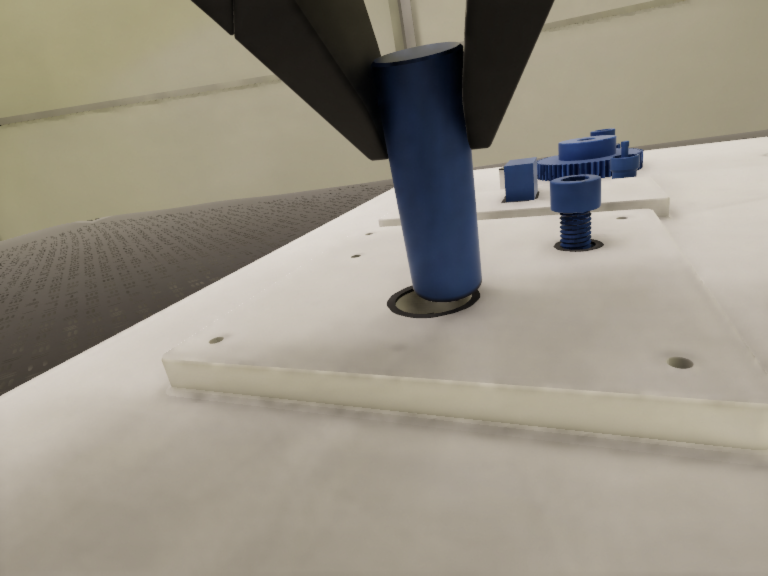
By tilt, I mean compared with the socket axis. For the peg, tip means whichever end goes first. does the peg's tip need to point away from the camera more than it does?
no

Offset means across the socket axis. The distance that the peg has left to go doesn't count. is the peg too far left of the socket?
no
